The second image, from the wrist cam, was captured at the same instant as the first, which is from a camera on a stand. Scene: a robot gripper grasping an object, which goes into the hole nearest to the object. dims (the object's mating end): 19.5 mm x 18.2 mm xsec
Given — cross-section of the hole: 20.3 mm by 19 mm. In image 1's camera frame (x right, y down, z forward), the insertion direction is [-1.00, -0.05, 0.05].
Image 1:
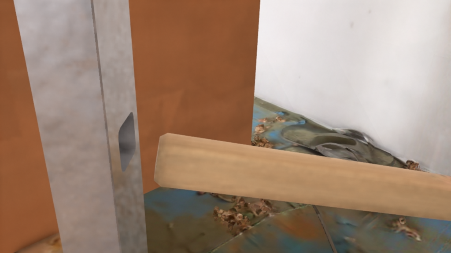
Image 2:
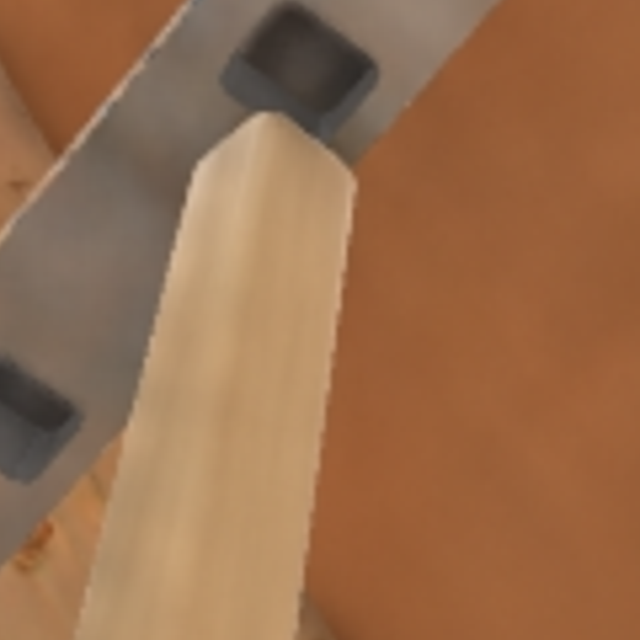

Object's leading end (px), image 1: [156, 157]
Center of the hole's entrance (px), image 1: [127, 141]
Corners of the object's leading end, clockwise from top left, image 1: [160, 131], [159, 148], [153, 186], [154, 166]
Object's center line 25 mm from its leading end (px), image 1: [216, 165]
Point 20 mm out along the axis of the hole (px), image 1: [178, 144]
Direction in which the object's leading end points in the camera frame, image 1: [-0.97, -0.15, -0.18]
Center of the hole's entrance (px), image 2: [299, 76]
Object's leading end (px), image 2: [277, 165]
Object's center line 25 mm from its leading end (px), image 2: [254, 279]
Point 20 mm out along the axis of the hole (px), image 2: [281, 125]
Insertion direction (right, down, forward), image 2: [0.02, -0.30, 0.95]
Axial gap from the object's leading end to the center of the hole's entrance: 10.0 mm
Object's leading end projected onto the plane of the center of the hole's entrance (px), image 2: [286, 138]
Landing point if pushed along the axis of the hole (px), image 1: [132, 156]
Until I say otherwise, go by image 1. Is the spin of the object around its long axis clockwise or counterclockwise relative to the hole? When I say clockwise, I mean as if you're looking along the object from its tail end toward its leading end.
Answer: Clockwise
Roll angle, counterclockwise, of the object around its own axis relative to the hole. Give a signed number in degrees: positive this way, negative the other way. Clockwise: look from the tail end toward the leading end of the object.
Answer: -7
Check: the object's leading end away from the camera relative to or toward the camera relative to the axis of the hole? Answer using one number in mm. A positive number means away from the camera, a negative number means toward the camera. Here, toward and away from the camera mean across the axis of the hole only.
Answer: +8.9
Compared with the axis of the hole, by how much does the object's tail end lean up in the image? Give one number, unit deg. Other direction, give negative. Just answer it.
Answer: -5
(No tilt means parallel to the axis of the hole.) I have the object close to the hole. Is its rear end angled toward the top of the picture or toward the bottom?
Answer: Bottom
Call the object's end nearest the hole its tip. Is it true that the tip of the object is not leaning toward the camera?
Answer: No
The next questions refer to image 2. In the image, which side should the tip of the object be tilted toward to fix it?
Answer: Right
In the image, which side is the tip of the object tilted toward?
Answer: Left
